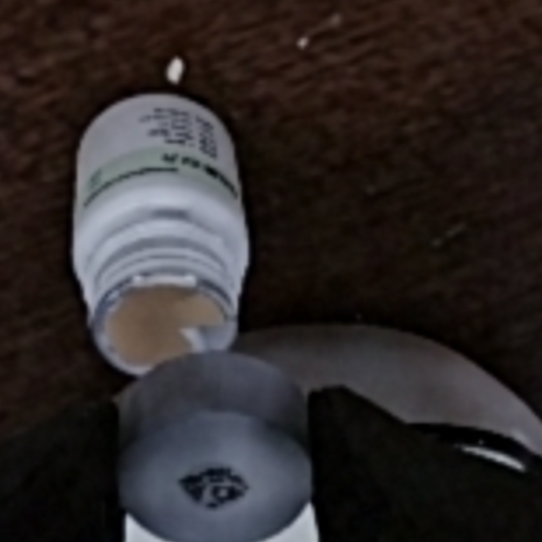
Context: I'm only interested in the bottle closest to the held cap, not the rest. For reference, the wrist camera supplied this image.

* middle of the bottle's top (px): [164, 329]
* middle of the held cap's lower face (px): [215, 425]
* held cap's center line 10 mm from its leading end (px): [214, 477]
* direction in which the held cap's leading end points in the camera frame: [0.02, -0.50, 0.87]
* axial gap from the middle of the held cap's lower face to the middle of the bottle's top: 25 mm
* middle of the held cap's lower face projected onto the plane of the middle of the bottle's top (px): [203, 301]
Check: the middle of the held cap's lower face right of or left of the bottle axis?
right
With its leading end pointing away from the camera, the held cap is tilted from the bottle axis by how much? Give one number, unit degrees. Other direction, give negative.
6.9
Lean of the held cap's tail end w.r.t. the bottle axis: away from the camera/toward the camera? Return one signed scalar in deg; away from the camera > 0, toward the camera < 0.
-6.9
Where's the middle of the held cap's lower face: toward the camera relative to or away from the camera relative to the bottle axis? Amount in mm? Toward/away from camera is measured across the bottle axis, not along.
toward, 5 mm
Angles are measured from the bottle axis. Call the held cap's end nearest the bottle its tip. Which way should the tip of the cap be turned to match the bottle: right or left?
Left
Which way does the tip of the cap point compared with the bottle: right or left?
Right
